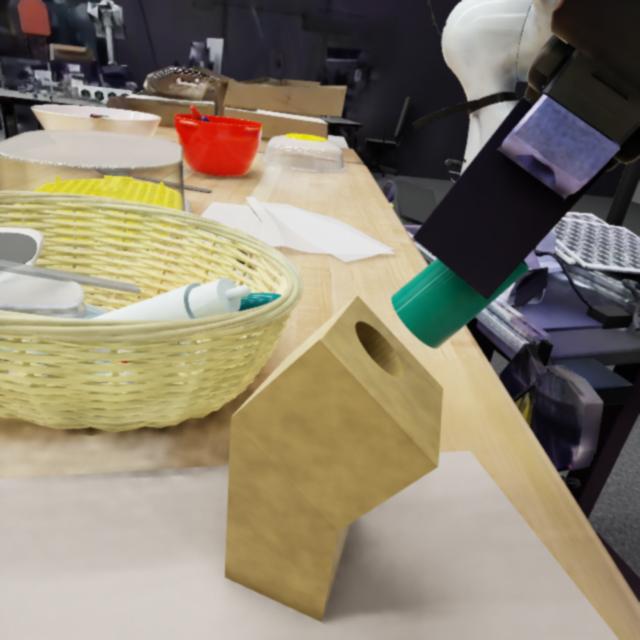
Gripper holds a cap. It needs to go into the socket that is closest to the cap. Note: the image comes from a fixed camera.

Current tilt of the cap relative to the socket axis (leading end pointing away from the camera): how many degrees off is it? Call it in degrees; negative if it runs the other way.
4

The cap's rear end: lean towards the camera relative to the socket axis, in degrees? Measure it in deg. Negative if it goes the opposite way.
4

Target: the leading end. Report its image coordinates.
(415, 321)

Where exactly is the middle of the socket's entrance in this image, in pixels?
(379, 348)

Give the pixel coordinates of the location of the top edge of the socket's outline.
(357, 321)

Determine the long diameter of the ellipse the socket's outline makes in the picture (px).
70

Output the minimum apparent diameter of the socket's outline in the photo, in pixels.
23

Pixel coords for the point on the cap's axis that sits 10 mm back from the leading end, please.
(443, 297)

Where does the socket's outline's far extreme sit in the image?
(388, 341)

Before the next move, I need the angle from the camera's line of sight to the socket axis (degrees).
71

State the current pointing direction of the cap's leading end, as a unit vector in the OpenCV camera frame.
[-0.65, 0.62, 0.44]

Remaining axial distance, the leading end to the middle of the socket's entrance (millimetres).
13.0 mm

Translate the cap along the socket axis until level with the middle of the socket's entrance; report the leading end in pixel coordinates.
(380, 349)
